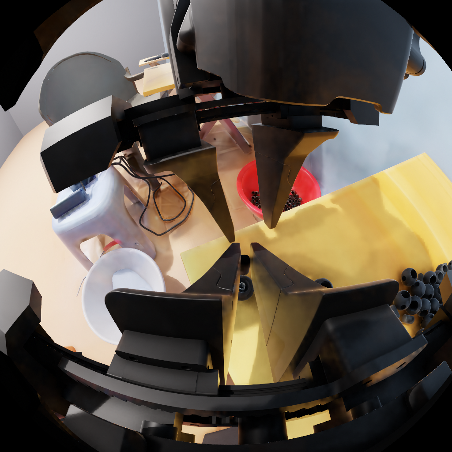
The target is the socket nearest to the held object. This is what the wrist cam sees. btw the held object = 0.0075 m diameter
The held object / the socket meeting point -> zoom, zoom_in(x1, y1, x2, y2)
zoom_in(180, 240, 280, 340)
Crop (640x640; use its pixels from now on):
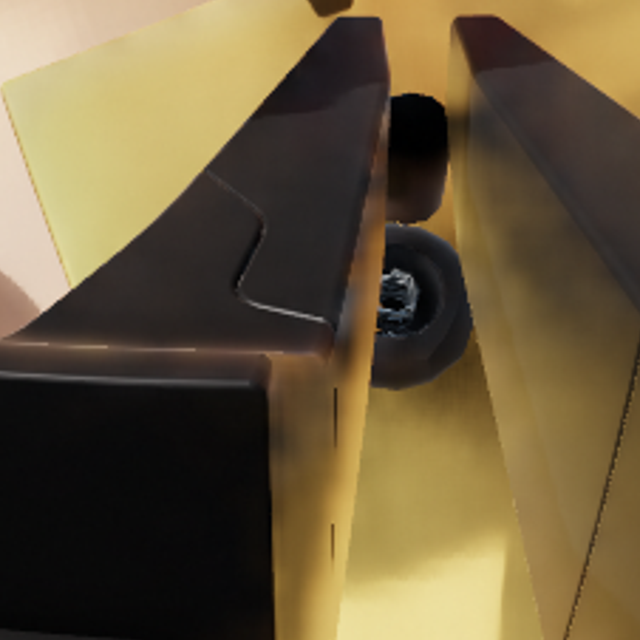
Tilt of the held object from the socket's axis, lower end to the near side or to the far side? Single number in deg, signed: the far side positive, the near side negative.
-12.9
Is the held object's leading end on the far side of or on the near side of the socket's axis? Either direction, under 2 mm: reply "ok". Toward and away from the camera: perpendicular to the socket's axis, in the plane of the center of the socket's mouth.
far side
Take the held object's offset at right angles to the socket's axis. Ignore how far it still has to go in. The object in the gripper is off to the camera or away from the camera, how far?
Away from the camera, 9.2 mm.
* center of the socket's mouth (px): (396, 290)
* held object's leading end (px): (405, 194)
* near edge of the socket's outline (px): (388, 334)
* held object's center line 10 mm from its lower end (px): (411, 139)
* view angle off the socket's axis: 13.9°
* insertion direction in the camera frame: [0.04, 0.53, 0.85]
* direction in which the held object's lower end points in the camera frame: [0.01, 0.70, 0.71]
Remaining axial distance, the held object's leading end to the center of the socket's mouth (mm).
Hard to tell from nearly end-on: probably 0 to 11 mm. A look from the side would help.
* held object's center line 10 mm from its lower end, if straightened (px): (410, 160)
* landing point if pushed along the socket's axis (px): (403, 204)
